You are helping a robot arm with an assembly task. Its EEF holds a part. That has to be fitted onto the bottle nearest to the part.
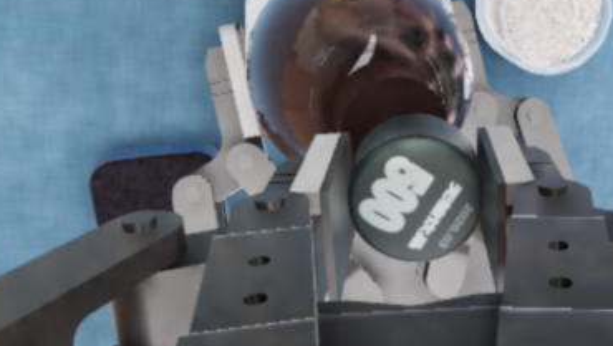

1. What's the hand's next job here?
Swing the part's rear end 12 deg right, pivoting on its leading end. Move the part 3.4 mm left and 9.0 mm toward the top of the picture. Then push it straight on.
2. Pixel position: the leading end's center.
(415, 174)
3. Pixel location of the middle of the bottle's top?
(395, 129)
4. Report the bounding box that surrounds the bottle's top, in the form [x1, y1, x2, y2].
[341, 76, 448, 180]
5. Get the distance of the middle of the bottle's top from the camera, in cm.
16.6 cm
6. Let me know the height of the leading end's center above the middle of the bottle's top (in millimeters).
5.1 mm
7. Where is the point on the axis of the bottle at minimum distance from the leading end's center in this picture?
(400, 136)
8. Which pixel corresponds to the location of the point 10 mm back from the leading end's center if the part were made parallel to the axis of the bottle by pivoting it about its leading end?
(426, 190)
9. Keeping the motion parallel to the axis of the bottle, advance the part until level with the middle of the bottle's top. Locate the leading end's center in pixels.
(411, 166)
